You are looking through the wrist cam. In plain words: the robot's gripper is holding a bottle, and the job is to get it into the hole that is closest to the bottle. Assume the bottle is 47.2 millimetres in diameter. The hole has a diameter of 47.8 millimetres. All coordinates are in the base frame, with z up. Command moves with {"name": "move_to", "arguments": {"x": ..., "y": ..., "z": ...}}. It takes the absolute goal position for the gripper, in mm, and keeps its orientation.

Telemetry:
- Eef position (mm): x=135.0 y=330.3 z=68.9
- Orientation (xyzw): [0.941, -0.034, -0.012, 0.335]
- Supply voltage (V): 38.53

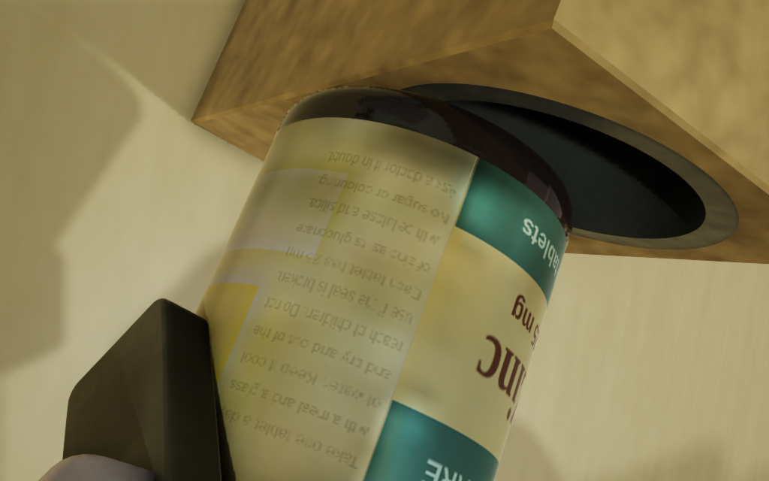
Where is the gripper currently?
x=135.0 y=330.3 z=68.9
